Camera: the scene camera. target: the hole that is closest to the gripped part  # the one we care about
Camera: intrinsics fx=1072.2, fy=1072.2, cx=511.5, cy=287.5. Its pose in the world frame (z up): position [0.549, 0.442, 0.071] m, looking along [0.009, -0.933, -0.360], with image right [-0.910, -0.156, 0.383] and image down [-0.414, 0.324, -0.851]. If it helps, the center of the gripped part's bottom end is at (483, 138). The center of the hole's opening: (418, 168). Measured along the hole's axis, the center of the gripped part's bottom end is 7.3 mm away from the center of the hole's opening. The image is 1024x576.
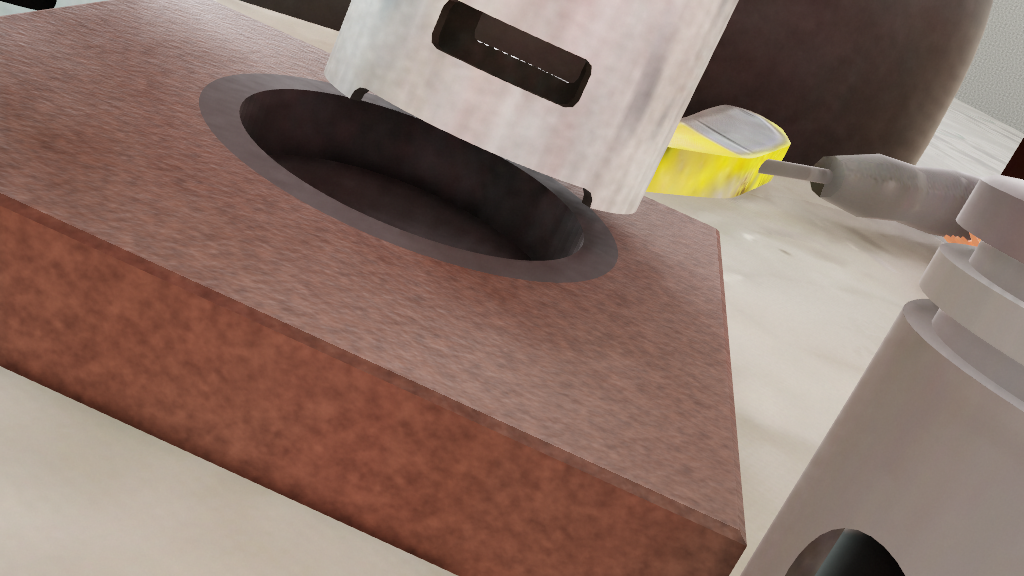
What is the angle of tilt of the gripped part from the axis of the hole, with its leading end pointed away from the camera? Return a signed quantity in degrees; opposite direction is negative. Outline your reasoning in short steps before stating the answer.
Leading end at (483, 138)
20 mm back along its center line: (533, 25)
If it were straight, that would be at (530, 25)
The difference has a component of 2.0 px further from the camera
At about 0.91 px/mm, that's 2.0 / 0.91 = 2.2 mm
Its top leans asin(2.2 / 20) = 6° that way, so its leading end points nearer to the camera
So: -6
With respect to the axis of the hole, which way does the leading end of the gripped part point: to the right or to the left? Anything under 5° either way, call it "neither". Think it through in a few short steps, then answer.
Leading end at (483, 138)
20 mm back along its center line: (533, 25)
If it were straight, that would be at (530, 25)
The difference has a component of 2.7 px to the right
At about 6.25 px/mm, that's 2.7 / 6.25 = 0.4 mm
Its top leans asin(0.4 / 20) = 1° that way, so its leading end points to the left
So: neither
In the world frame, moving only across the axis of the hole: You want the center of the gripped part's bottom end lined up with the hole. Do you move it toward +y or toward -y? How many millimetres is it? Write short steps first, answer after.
Move to the right ≈ -8.1 mm, along [-0.99, -0.12, 0.00]
Move further from the camera ≈ -5.9 mm, along [0.12, -0.99, 0.00]
y: -8.1 × -0.12 + -5.9 × -0.99 = 6.8 mm
So: +y, 6.8 mm
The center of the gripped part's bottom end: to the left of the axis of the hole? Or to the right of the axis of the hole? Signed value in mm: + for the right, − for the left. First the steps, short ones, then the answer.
Leading end at (483, 138), hole at (418, 168)
Gap along the axis ≈ 7.3 mm
Pushed straight in, it lands at (467, 177)
Its miss has a component of 48.9 px to the right
Scale that way ≈ 6.07 px/mm
Offset = 48.9 / 6.07 = 8.1 mm
So: 8.1
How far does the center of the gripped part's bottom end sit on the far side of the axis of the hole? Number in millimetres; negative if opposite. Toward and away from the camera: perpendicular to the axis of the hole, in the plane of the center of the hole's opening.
5.9
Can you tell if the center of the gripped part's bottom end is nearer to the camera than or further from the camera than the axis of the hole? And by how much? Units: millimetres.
further, 5.9 mm
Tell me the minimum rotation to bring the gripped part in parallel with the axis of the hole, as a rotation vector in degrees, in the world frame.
[-6, 1, 0]
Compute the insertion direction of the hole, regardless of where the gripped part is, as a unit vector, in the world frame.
[0.00, 0.00, -1.00]
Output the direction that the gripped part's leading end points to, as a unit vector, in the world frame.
[0.01, 0.11, -0.99]
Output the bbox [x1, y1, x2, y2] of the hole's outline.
[239, 89, 582, 260]
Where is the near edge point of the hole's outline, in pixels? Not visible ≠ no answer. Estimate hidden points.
(390, 225)
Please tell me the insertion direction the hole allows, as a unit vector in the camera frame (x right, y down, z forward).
[-0.38, 0.85, 0.36]
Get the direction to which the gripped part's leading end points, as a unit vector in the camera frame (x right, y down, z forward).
[-0.41, 0.88, 0.25]
